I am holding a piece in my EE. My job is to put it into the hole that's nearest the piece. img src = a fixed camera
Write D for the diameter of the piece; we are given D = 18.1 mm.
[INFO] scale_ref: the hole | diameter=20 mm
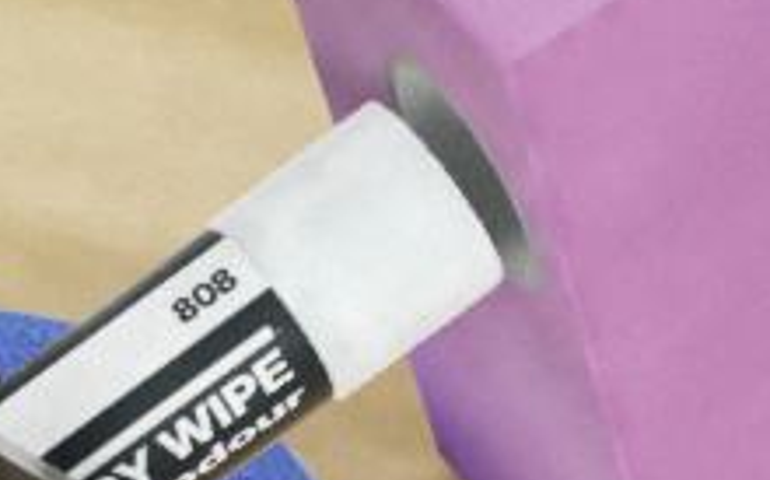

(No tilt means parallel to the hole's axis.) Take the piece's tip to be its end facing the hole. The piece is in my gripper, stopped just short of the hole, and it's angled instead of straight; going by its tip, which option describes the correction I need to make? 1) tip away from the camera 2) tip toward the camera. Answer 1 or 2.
1
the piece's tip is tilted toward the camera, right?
yes
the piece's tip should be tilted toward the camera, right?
no
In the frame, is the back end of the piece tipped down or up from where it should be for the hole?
down
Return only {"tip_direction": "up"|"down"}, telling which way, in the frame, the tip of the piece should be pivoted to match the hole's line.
{"tip_direction": "down"}
